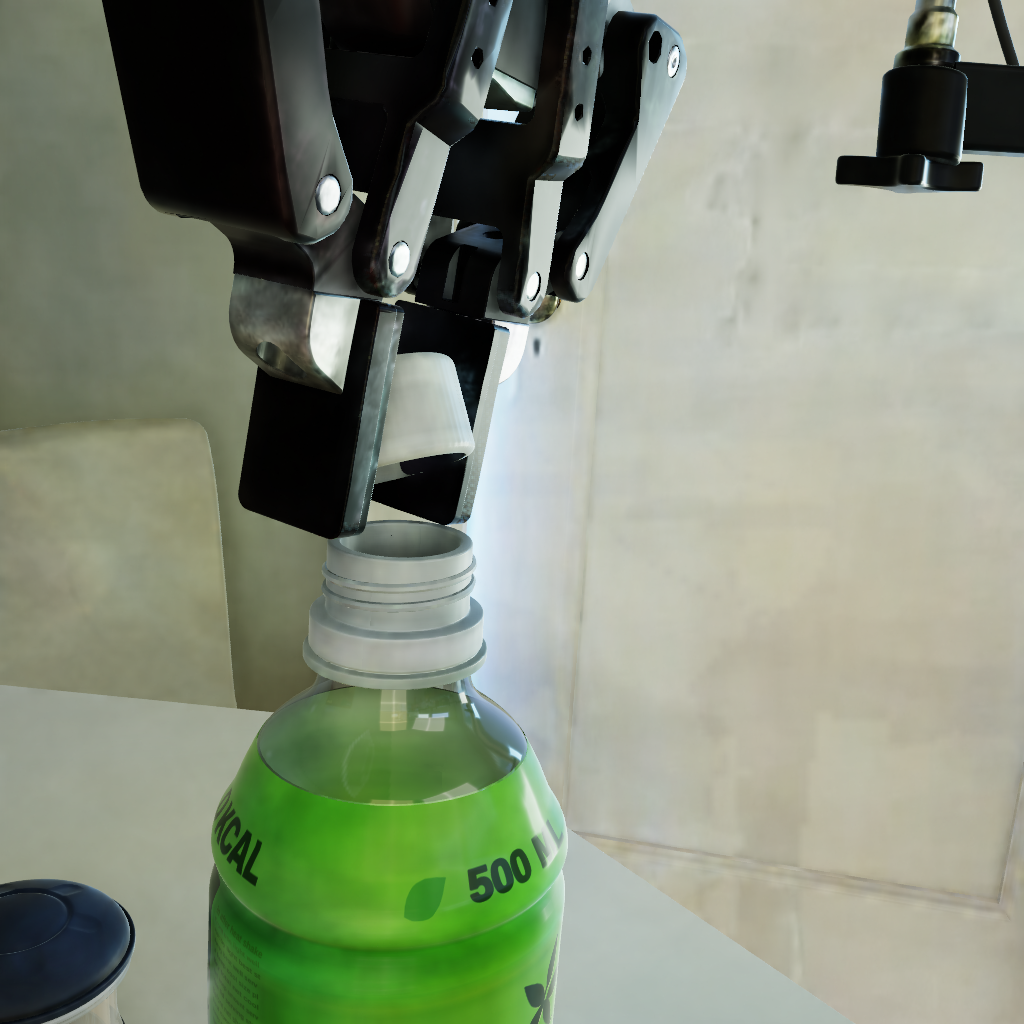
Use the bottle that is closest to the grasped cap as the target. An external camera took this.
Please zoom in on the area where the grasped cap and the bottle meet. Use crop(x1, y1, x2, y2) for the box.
crop(230, 330, 510, 610)
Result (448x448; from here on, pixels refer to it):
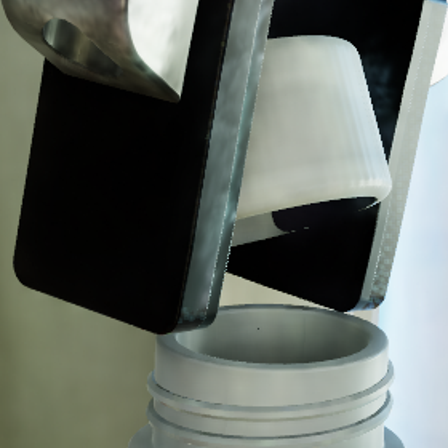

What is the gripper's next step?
Tilt the grasped cap's back end 15° right and 19° closer to the camera, pivoting on its lower end. Shift the grasped cap 2 mm right and 1 mm closer to the camera. Then slide it straight on.
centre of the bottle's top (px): (273, 333)
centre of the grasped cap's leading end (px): (259, 227)
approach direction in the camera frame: [-0.05, 0.96, 0.26]
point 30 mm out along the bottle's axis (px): (281, 57)
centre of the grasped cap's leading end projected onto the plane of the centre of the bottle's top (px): (256, 330)
